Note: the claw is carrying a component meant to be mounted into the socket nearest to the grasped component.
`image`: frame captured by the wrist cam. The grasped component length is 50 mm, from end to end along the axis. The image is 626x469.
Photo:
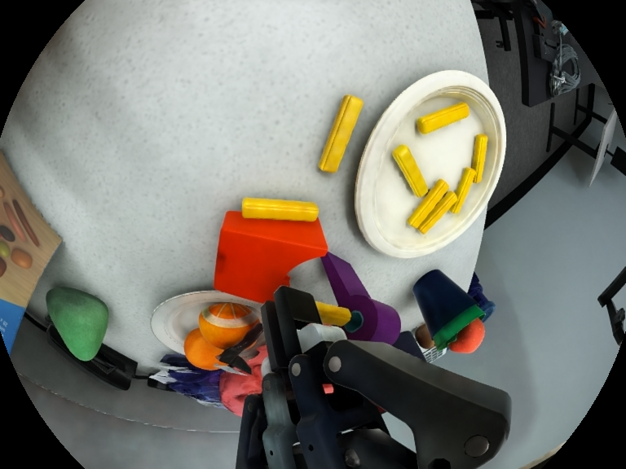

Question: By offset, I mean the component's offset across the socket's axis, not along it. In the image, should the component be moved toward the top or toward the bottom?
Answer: Bottom

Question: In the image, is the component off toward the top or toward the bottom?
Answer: Top

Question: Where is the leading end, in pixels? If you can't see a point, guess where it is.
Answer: [345, 317]

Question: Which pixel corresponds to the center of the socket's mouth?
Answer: [353, 321]

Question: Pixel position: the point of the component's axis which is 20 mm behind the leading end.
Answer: [324, 313]

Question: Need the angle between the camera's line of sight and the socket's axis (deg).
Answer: 35°

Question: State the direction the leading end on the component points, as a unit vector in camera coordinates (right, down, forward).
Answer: [0.73, 0.37, 0.57]

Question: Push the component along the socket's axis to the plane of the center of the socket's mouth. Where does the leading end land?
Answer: [352, 319]

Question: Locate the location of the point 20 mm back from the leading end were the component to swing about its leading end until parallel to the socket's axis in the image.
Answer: [325, 312]
